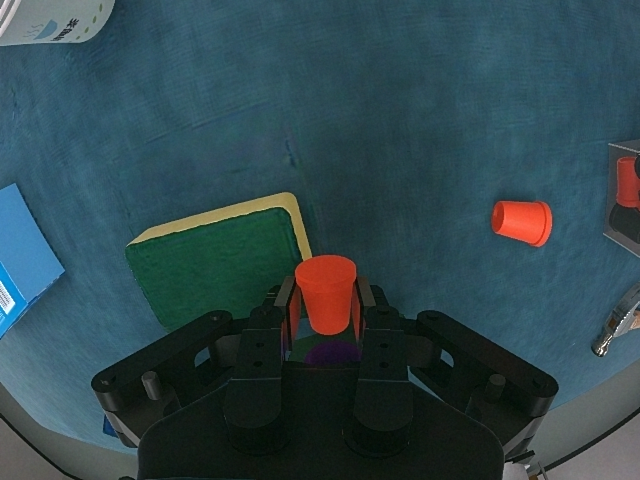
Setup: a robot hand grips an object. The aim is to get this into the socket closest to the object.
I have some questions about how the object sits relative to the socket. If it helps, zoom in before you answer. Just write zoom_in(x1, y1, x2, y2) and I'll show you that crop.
zoom_in(250, 260, 430, 440)
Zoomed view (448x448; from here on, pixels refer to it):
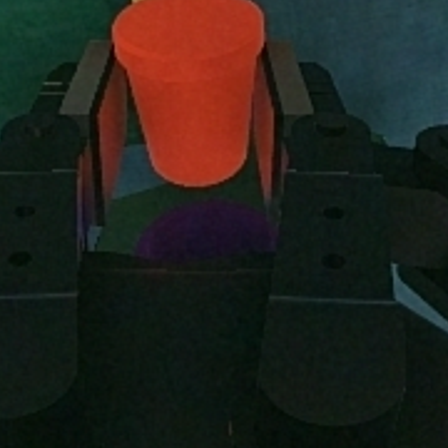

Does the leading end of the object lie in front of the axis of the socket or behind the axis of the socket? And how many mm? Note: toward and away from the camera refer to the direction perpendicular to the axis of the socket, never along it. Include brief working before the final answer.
Leading end at (199, 157), socket at (210, 251)
Gap along the axis ≈ 17.9 mm
Pushed straight in, it lands at (204, 216)
Its miss has a component of 35.1 px away from the viewer
Scale that way ≈ 3.15 px/mm
Offset = 35.1 / 3.15 = 11.1 mm
So: 11.1 mm behind

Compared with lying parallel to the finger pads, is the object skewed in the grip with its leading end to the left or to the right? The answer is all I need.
right

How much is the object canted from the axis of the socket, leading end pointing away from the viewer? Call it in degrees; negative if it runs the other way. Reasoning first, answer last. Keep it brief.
If it were straight, the object would be seen about 50° from end-on
It's seen about 52° from end-on
Its rear end leans 52 - 50 = 2° away from the viewer, so its leading end points toward the viewer
So: -2

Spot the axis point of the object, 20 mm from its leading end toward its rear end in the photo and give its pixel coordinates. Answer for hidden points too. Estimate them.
(192, 80)

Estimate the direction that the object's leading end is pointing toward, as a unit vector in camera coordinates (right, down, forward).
[0.08, 0.92, 0.38]

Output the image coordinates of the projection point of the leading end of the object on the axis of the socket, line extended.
(205, 192)
